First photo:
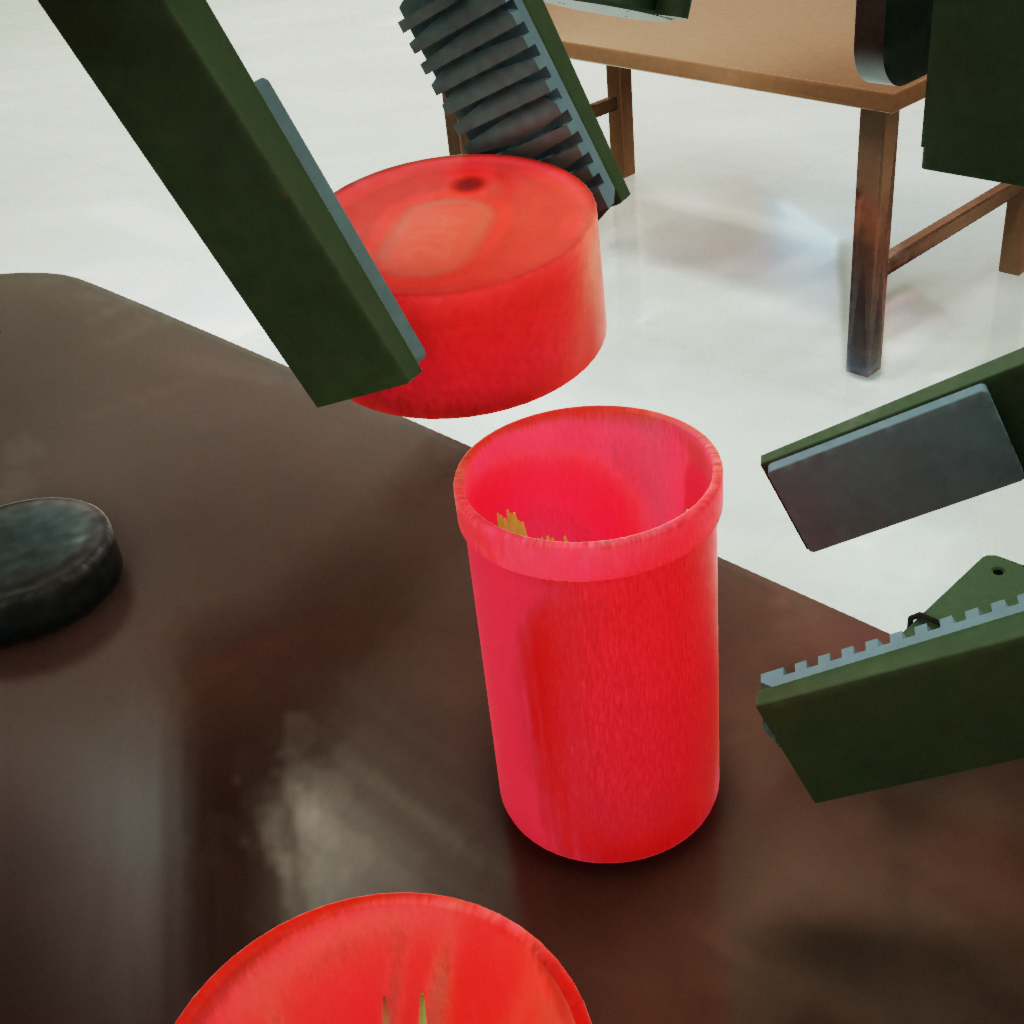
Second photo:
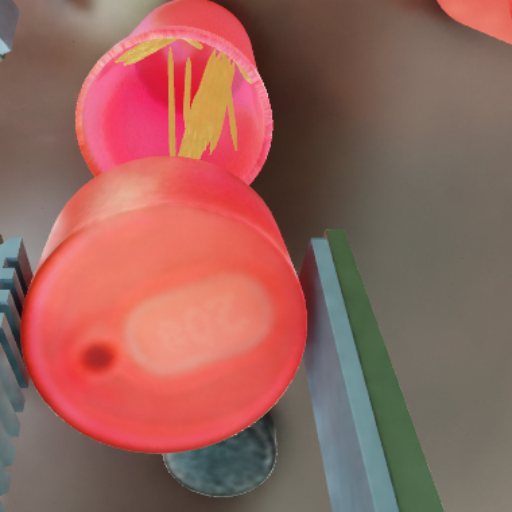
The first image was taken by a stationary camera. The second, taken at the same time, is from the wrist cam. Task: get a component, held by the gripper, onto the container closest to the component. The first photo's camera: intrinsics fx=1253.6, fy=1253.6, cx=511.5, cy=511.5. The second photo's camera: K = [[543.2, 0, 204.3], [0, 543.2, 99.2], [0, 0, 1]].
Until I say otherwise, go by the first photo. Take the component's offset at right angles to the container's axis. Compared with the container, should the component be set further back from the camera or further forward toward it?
Further forward
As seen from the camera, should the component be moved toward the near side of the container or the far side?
near
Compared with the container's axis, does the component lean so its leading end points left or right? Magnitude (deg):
right, 0.8 degrees
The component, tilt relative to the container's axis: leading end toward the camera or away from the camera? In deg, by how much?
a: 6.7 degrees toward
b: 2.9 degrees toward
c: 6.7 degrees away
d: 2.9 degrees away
c
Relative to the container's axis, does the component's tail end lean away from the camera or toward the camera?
toward
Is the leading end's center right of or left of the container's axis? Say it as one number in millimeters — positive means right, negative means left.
-20
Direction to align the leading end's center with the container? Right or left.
right
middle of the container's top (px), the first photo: [586, 469]
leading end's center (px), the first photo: [462, 333]
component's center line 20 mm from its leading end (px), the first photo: [447, 231]
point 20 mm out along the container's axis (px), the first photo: [579, 368]
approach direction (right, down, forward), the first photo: [0.09, 0.83, 0.55]
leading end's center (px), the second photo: [166, 268]
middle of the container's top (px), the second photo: [173, 128]
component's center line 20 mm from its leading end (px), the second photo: [166, 328]
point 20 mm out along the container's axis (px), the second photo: [164, 161]
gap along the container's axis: 22 mm
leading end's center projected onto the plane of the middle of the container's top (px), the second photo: [175, 217]
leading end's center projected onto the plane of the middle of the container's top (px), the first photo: [476, 440]
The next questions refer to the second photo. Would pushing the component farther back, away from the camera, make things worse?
Yes
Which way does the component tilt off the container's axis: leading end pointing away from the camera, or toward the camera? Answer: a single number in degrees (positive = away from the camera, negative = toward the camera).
4.4
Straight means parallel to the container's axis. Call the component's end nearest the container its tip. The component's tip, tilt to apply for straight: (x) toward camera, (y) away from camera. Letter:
x
